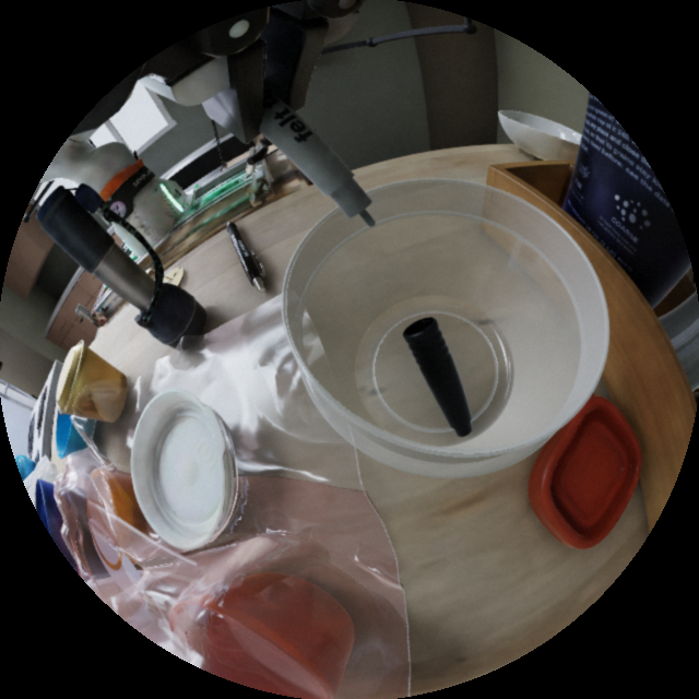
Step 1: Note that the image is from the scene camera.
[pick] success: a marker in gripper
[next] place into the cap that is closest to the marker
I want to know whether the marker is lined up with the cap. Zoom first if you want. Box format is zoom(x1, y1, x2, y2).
zoom(270, 120, 520, 370)
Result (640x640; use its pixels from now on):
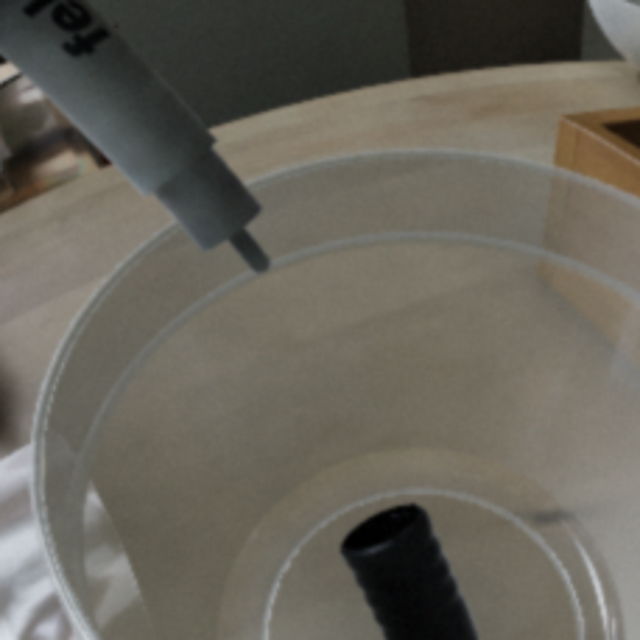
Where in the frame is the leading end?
[266, 271]
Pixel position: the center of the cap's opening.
[381, 527]
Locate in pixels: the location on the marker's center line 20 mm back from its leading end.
[163, 149]
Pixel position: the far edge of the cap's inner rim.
[376, 515]
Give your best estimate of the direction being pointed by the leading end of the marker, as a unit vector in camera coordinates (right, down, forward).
[0.62, 0.56, 0.55]
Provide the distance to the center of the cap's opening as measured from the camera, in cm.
8.0 cm
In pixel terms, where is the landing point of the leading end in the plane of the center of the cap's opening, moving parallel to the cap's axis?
[395, 508]
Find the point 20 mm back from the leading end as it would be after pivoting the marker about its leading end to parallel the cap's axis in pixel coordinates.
[185, 146]
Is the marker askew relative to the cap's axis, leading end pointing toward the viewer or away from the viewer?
Away
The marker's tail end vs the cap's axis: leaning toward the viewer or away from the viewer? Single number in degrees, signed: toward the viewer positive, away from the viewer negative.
22
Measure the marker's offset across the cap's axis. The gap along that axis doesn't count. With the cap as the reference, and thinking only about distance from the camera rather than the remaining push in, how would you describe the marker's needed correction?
Closer to the camera
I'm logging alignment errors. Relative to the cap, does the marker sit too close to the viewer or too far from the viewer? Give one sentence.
It sits too far from the viewer.
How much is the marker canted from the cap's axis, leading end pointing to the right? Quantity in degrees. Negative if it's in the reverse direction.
7
